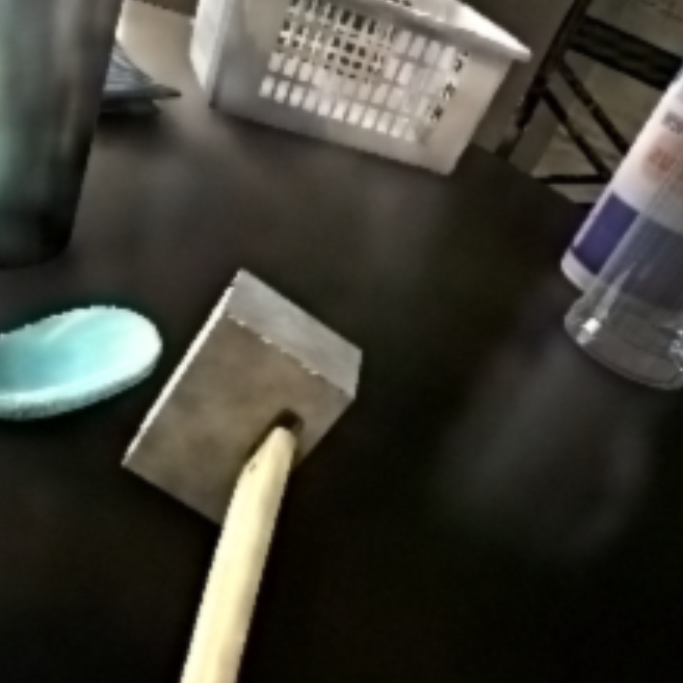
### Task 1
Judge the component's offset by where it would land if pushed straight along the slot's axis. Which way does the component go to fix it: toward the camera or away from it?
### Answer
Toward the camera, 5.3 mm.
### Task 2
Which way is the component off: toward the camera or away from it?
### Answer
Away from the camera, 5.3 mm.
